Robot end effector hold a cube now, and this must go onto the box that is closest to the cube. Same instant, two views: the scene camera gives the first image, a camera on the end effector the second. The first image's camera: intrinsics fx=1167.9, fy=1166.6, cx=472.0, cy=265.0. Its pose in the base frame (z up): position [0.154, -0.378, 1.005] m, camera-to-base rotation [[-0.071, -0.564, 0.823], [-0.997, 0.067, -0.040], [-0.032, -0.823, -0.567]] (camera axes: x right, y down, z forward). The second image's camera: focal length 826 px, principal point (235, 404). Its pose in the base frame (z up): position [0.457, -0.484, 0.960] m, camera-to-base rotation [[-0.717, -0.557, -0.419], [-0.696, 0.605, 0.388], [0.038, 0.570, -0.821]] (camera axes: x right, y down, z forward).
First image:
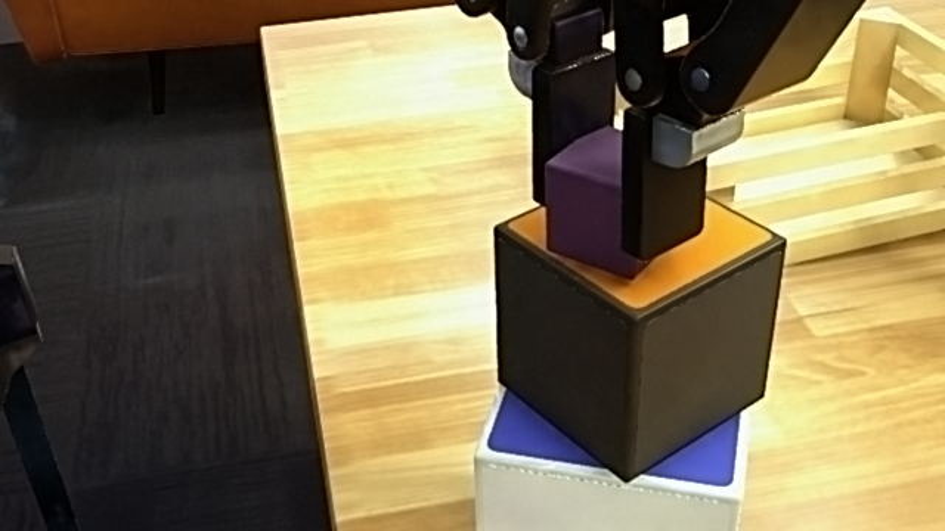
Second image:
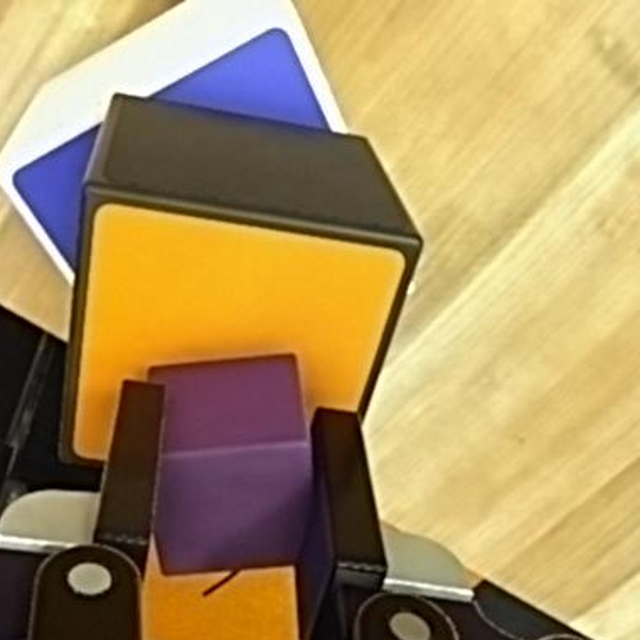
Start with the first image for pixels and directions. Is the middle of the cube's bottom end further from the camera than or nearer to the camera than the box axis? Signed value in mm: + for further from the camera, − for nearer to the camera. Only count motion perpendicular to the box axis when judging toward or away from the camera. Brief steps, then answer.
The first image: leading end at (614, 243), box at (638, 230)
The second image: leading end at (229, 417), box at (228, 361)
Let g be the gap along the axis, d the offset away from the first image's camera, and s the offset to the right in the first image
s ≈ -5.9 mm
In the first image it looks -3.6 mm out along the axis: 0.84 g + 0.54 d + 0.01 s = -3.6
In the second image it looks 9.8 mm out along the axis: 0.53 g - 0.72 d - 0.45 s = 9.8
Solving: g = 1.5 mm, d = -8.8 mm
Final answer: -8.8
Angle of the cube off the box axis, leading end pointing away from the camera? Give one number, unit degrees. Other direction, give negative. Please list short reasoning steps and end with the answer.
Leading end at (614, 243)
20 mm back along its center line: (615, 173)
If it were straight, that would be at (617, 174)
The difference has a component of 0.3 px further from the camera
At about 2.08 px/mm, that's 0.3 / 2.08 = 0.1 mm
Its back end leans asin(0.1 / 20) = 0° that way
Final answer: 0
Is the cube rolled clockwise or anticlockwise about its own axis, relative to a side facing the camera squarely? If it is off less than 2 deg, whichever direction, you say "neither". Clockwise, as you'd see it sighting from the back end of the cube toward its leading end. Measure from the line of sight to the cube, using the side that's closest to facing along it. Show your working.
Across its leading end, its midline runs from (571, 228) to (658, 258)
Square to the camera, that would run from (563, 242) to (665, 244)
So it's rolled about 30° clockwise
Final answer: Clockwise
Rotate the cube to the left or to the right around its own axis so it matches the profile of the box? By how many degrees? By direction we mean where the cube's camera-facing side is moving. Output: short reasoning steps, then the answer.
Across its leading end, its midline runs from (571, 228) to (658, 258)
Matched to the box, that would run from (580, 223) to (649, 264)
So it's rolled about 16° to the right
Final answer: 16 deg left
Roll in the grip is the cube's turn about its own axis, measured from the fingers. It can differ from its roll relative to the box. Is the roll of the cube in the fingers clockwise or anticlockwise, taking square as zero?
Anticlockwise
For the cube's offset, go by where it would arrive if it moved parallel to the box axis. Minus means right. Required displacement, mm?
-5.9 mm
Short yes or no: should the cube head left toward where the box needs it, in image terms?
No
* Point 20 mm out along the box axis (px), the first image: (642, 162)
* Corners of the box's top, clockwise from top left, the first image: (490, 223), (640, 157), (790, 236), (635, 319)
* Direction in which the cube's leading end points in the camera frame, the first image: [0.05, 0.83, 0.56]
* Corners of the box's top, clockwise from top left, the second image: (81, 183), (428, 240), (340, 498), (57, 464)
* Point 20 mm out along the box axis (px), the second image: (232, 432)
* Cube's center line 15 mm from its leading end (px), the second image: (230, 472)
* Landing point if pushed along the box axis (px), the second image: (228, 412)
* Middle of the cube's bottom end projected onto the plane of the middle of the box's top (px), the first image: (614, 248)
